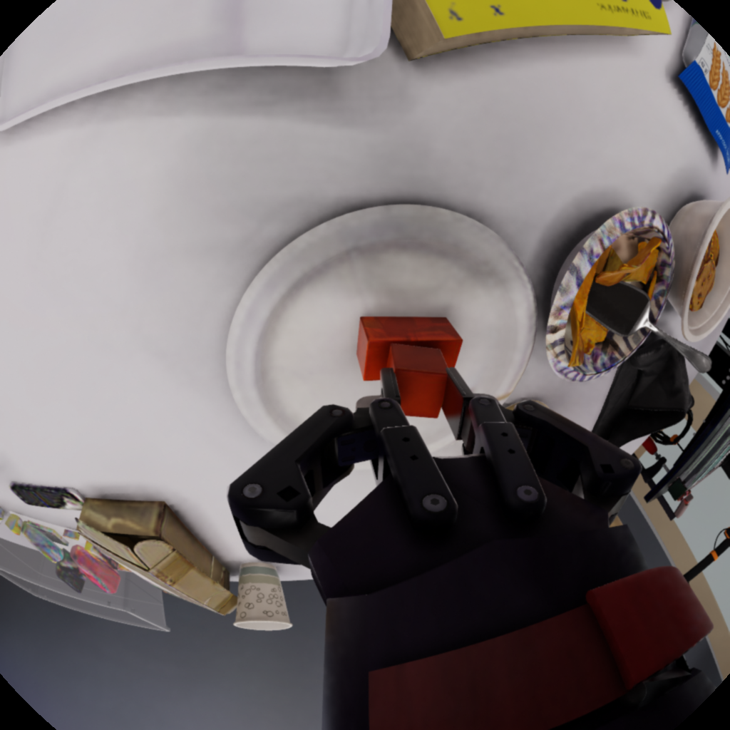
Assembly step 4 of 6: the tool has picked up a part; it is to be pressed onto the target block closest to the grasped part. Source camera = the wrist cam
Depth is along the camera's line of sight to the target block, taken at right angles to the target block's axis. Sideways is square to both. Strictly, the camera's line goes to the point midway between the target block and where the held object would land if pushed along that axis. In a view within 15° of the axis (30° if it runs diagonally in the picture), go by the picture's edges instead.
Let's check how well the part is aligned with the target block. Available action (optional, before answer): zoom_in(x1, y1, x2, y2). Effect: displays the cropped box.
zoom_in(310, 280, 480, 450)
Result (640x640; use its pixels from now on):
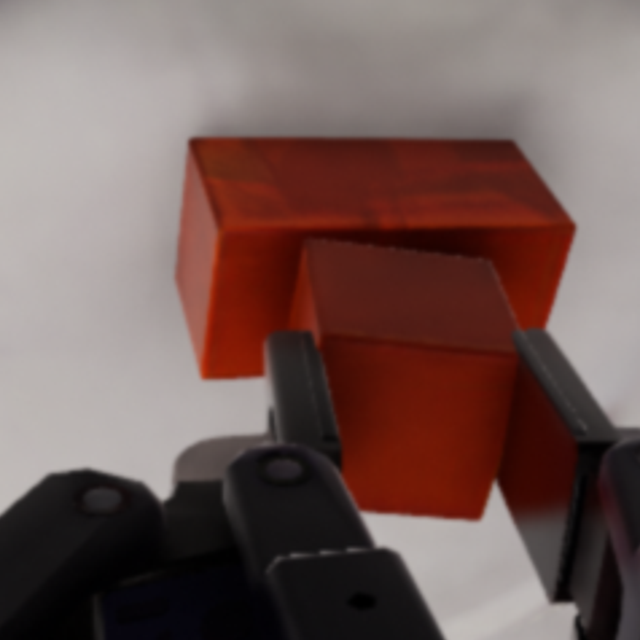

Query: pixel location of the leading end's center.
[381, 328]

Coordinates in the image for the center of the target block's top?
[391, 303]

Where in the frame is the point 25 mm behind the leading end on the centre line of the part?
[404, 423]

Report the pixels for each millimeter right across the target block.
6.4

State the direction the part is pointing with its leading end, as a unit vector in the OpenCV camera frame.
[-0.01, -0.51, 0.86]

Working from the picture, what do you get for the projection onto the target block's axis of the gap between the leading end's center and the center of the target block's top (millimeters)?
4.9 mm

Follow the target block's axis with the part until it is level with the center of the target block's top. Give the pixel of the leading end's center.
[372, 309]

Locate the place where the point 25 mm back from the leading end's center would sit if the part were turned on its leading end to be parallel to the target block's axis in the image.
[431, 439]

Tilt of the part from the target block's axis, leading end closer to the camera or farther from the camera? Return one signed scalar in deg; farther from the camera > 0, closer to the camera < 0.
10.9

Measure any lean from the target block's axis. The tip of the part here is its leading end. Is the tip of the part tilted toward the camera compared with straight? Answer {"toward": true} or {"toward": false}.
{"toward": false}

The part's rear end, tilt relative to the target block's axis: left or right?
left

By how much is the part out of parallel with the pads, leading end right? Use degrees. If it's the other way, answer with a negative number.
0.2

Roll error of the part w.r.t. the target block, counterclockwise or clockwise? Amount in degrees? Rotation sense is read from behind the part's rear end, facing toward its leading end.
clockwise, 2.5 degrees

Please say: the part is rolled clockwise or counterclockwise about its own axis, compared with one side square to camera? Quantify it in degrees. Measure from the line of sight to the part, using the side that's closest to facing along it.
clockwise, 23.3 degrees

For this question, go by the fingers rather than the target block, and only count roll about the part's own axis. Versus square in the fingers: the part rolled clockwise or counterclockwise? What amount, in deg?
clockwise, 6.7 degrees
